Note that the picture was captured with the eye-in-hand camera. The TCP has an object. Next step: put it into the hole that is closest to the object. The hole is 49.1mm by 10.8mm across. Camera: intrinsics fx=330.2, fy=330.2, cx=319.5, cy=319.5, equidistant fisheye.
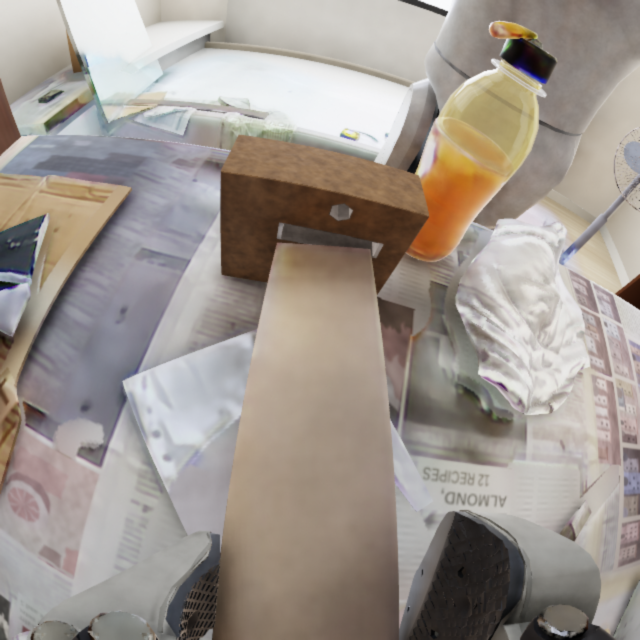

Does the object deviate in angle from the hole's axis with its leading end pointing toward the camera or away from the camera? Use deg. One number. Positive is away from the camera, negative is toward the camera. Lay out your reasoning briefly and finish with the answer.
Leading end at [323, 249]
50 mm back along its center line: [321, 328]
If it were straight, that would be at [317, 344]
The difference has a component of 13.5 px toward the camera
At about 1.18 px/mm, that's 13.5 / 1.18 = 11.4 mm
Its back end leans asin(11.4 / 50) = 13° that way, so its leading end points away from the camera
So: 13
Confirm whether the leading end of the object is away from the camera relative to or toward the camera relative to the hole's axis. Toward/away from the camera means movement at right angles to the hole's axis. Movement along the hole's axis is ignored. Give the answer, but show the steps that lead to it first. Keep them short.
Leading end at [323, 249], hole at [330, 240]
Gap along the axis ≈ 8.8 mm
Pushed straight in, it lands at [324, 236]
Its miss has a component of 3.6 px toward the camera
Scale that way ≈ 1.38 px/mm
Offset = 3.6 / 1.38 = 2.6 mm
So: Toward
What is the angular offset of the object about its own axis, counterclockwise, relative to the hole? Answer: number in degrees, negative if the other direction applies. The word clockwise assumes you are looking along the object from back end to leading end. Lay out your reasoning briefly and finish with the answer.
Across its leading end, its midline runs from [277, 246] to [369, 254]
Matched to the hole, that would run from [278, 240] to [367, 259]
So it's rolled about 9° counterclockwise
So: 9
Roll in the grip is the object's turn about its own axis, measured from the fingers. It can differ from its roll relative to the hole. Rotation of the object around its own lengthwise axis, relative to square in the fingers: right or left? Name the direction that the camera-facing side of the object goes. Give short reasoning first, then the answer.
Across its leading end, its midline runs from [277, 246] to [369, 254]
Square in the fingers, that would run from [277, 244] to [369, 255]
So it's rolled about 2° left
So: Left
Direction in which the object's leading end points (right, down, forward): [0.03, -0.73, 0.68]
